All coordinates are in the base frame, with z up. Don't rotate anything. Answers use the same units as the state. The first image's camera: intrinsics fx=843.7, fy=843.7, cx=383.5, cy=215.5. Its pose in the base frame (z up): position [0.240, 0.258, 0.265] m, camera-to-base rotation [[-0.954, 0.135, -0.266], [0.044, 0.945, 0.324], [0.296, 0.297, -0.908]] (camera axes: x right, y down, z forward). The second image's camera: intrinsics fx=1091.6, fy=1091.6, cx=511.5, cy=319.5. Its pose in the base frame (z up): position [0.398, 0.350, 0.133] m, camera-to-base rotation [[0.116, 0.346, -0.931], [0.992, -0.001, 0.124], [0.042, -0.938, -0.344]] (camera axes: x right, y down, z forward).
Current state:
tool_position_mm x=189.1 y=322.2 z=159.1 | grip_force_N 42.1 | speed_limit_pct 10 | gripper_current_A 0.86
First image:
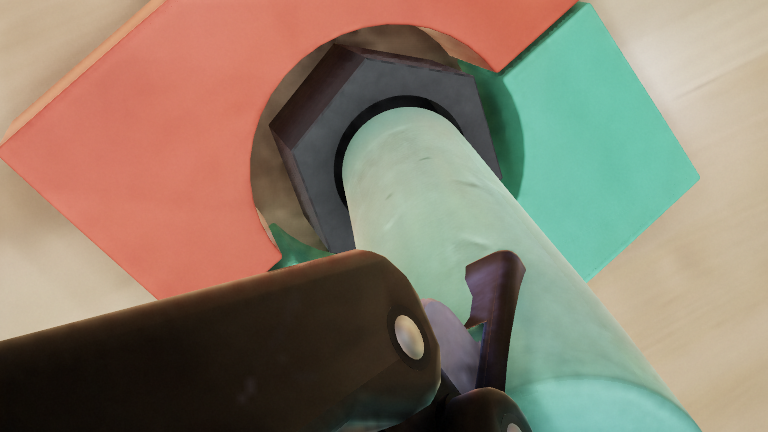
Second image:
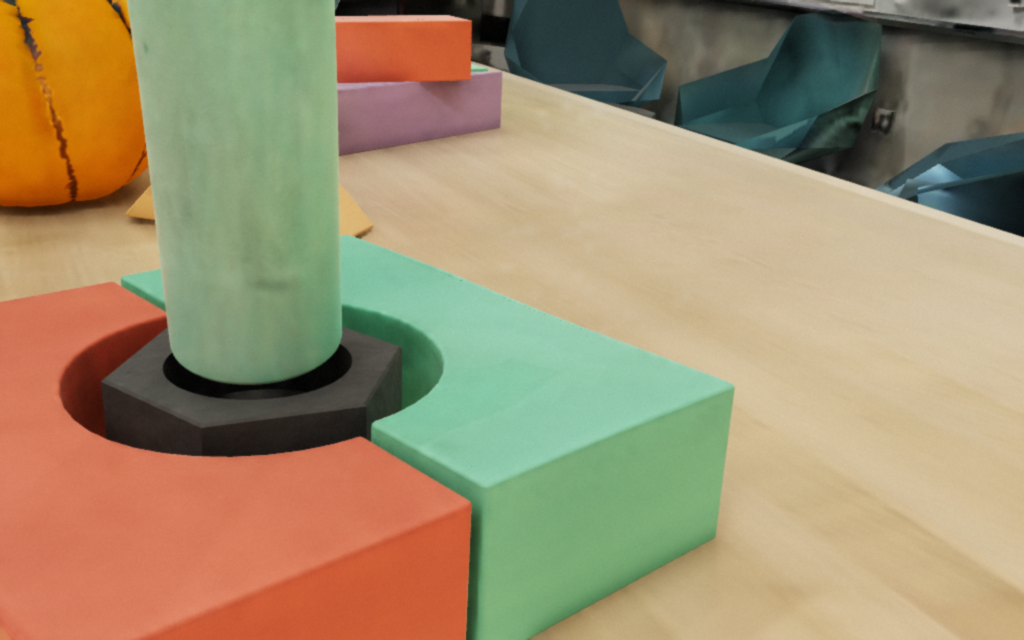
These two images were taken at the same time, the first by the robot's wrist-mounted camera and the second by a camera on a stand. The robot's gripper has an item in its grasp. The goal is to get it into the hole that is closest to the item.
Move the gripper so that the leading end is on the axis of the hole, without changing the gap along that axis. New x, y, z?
x=188.5 y=322.3 z=159.1

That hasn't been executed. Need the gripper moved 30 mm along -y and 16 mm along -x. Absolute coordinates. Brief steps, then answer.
Now at x=189.1 y=322.2 z=159.1
Move by x=-16.0 y=-30.0 z=0.0
x: 189.1 - 16.0 = 173.1
y: 322.2 - 30.0 = 292.2
z: 159.1 + 0.0 = 159.1
Answer: x=173.1 y=292.2 z=159.1
